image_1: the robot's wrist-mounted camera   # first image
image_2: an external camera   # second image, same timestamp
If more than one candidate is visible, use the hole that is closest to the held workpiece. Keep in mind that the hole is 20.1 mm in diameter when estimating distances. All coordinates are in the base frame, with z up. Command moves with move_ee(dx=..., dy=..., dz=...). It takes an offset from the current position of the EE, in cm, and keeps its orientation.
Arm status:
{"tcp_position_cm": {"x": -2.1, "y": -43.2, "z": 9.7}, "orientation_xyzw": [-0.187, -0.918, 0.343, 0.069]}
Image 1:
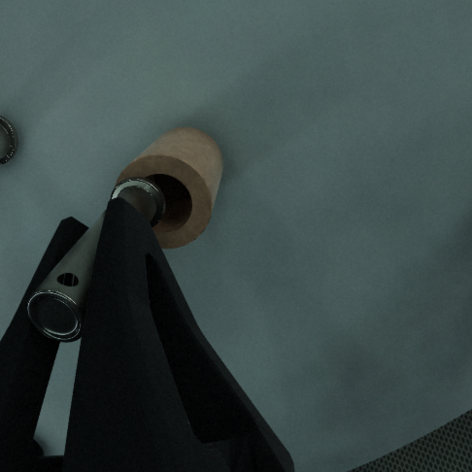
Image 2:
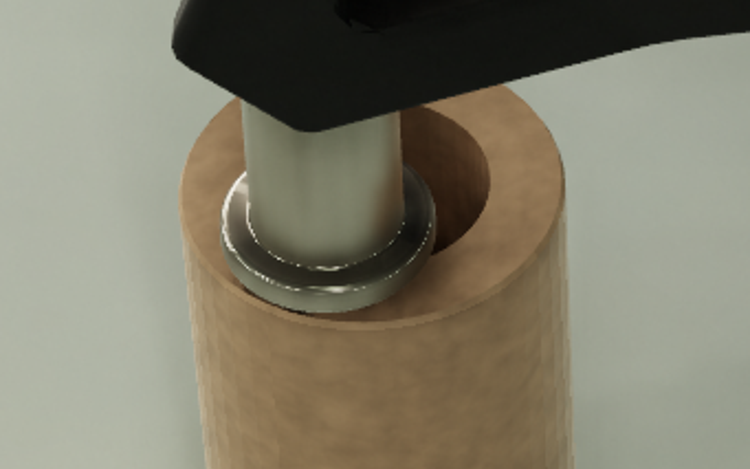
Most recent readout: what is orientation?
[-0.187, -0.918, 0.343, 0.069]
